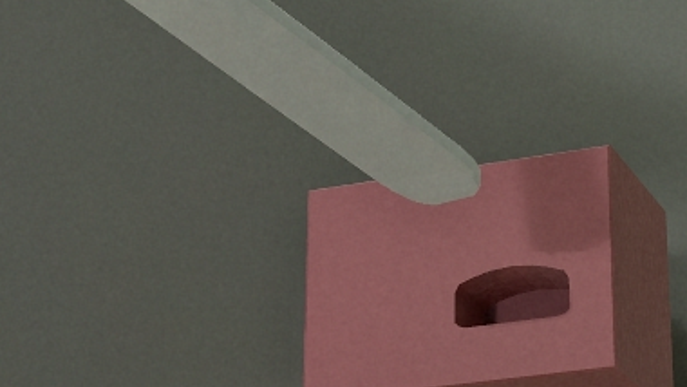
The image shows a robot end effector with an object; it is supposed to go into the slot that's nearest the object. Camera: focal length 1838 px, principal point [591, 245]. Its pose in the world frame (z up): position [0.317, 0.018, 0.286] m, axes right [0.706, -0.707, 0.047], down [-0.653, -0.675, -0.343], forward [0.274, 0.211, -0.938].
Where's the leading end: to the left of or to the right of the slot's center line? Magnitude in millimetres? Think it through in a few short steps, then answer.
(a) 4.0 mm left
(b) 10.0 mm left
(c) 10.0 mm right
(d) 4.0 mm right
Leading end at [455, 191], slot at [511, 293]
Gap along the axis ≈ 29.7 mm
Pushed straight in, it lands at [540, 268]
Its miss has a component of 28.8 px to the right
Scale that way ≈ 7.17 px/mm
Offset = 28.8 / 7.17 = 4.0 mm
=> d
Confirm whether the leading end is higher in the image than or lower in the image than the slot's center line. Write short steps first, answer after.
Leading end at [455, 191], slot at [511, 293]
Gap along the axis ≈ 29.7 mm
Pushed straight in, it lands at [540, 268]
Its miss has a component of 22.5 px toward the top of the picture
Scale that way ≈ 7.21 px/mm
Offset = 22.5 / 7.21 = 3.1 mm
=> higher
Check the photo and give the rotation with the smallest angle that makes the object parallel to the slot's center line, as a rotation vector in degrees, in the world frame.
[12, 4, 2]
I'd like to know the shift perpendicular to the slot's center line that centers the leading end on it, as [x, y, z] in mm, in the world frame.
[-4.9, 0.5, -1.5]
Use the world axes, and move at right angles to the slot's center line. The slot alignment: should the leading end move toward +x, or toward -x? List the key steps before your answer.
Move to the right ≈ -4.0 mm, along [0.66, -0.66, 0.35]
Move toward the bottom of the picture ≈ 3.1 mm, along [-0.71, -0.71, -0.01]
x: -4.0 × 0.66 + 3.1 × -0.71 = -4.8 mm
=> -x
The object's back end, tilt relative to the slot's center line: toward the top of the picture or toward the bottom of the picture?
up
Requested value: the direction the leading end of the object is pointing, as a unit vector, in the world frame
[0.31, -0.44, -0.84]
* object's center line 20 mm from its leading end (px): [354, 117]
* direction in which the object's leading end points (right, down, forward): [0.49, 0.38, 0.78]
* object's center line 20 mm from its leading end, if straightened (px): [385, 128]
